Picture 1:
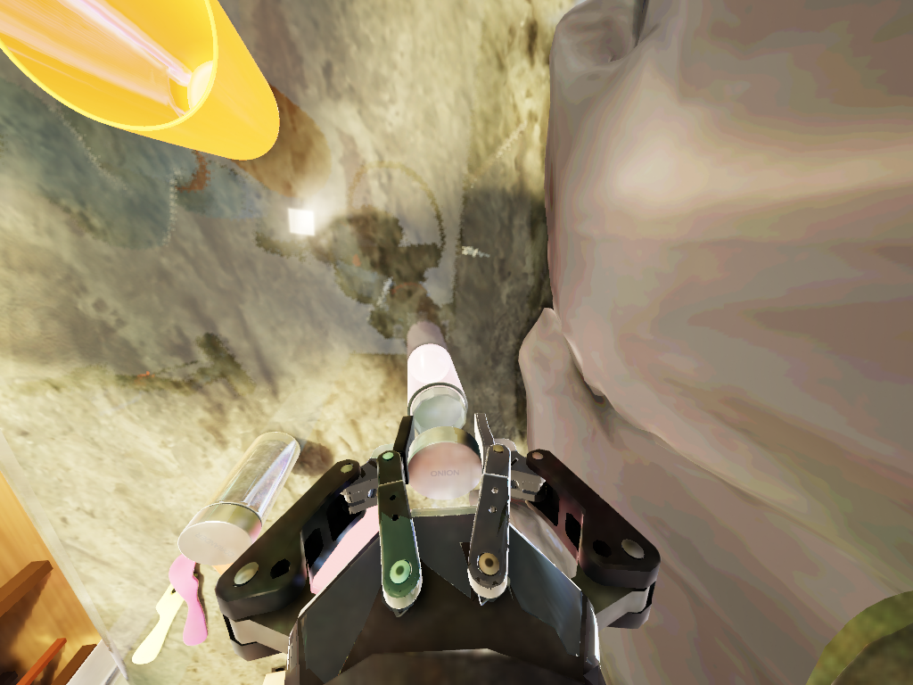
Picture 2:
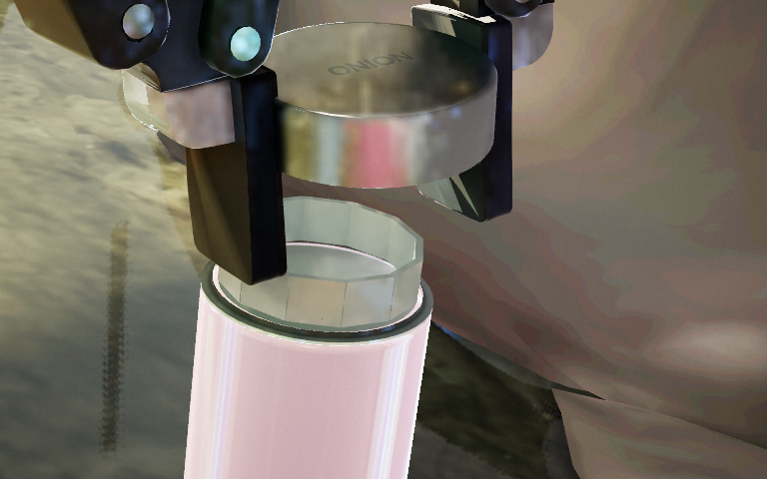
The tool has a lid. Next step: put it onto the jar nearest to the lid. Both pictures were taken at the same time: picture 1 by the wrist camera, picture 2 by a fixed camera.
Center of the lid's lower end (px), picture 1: (444, 455)
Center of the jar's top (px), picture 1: (439, 418)
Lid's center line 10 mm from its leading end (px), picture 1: (444, 468)
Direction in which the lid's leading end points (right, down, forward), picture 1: [-0.05, -0.35, 0.94]
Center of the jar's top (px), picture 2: (324, 237)
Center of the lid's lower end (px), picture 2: (367, 133)
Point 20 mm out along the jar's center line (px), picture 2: (336, 135)
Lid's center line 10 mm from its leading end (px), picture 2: (369, 80)
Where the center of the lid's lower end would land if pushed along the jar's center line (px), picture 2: (351, 259)
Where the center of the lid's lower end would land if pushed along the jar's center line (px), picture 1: (439, 430)
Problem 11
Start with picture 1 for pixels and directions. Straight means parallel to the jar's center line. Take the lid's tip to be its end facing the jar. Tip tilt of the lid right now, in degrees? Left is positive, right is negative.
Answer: -7°
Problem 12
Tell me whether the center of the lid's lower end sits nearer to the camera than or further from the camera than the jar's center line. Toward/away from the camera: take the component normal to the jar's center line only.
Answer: Further
